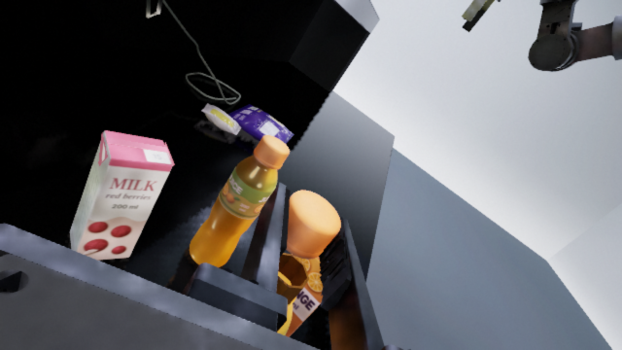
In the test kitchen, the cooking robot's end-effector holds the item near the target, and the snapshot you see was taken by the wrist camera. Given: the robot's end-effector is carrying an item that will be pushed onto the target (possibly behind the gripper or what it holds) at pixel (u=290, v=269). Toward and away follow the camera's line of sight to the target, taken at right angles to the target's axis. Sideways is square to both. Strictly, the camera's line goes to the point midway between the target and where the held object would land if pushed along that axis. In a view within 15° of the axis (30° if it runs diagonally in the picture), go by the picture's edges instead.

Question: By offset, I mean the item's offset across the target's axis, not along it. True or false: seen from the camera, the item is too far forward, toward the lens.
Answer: True
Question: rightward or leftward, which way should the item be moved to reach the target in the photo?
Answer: rightward
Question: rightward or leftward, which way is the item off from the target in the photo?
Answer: leftward
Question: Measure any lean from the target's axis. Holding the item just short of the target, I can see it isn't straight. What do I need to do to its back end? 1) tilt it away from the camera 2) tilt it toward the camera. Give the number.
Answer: 1
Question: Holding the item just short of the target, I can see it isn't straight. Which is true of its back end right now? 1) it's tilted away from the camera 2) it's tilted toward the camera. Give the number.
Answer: 2
